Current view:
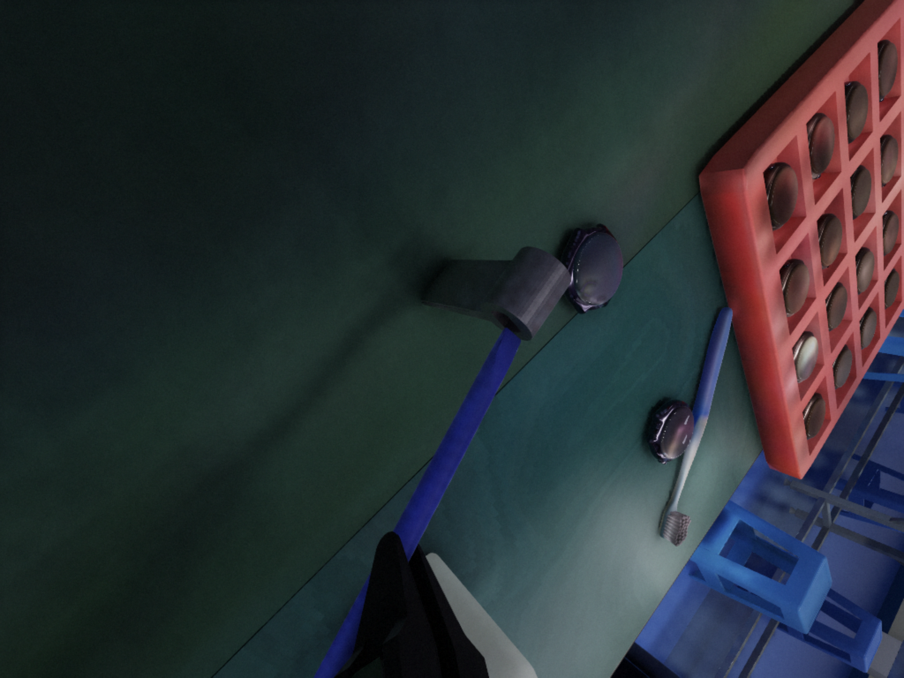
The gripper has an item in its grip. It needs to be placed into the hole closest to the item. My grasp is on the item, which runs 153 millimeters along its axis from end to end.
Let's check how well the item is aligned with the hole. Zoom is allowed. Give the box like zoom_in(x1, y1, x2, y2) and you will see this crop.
zoom_in(450, 280, 560, 390)
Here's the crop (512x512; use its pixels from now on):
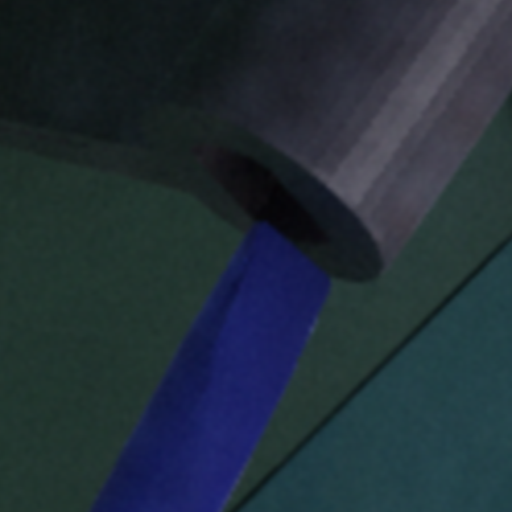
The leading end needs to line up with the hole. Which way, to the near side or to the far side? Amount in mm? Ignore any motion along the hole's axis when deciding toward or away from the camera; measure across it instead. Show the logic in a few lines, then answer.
Leading end at (295, 249), hole at (259, 194)
Gap along the axis ≈ 2.9 mm
Pushed straight in, it lands at (316, 219)
Its miss has a component of 11.5 px to the near side
Scale that way ≈ 4.14 px/mm
Offset = 11.5 / 4.14 = 2.8 mm
Final answer: far side, 2.8 mm
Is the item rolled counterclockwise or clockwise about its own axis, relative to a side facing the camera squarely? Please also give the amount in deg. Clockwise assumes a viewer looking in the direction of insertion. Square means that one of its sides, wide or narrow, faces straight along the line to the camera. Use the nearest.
clockwise, 33°
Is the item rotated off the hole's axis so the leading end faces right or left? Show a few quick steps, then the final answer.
Leading end at (295, 249)
10 mm back along its center line: (236, 360)
If it were straight, that would be at (221, 355)
The difference has a component of 15.2 px right
At about 13.65 px/mm, that's 15.2 / 13.65 = 1.1 mm
Its rear end leans asin(1.1 / 10) = 6° that way, so its leading end points left
Final answer: left
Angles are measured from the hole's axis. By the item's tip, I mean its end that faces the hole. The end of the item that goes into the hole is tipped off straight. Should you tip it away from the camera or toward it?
toward
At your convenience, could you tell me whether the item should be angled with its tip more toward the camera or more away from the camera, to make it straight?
Toward
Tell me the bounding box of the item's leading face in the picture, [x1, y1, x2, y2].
[253, 217, 336, 281]
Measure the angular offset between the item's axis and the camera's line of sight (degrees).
67°
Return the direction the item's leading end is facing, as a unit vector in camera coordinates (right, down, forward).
[0.48, -0.82, 0.31]
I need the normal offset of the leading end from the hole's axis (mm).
5.4 mm
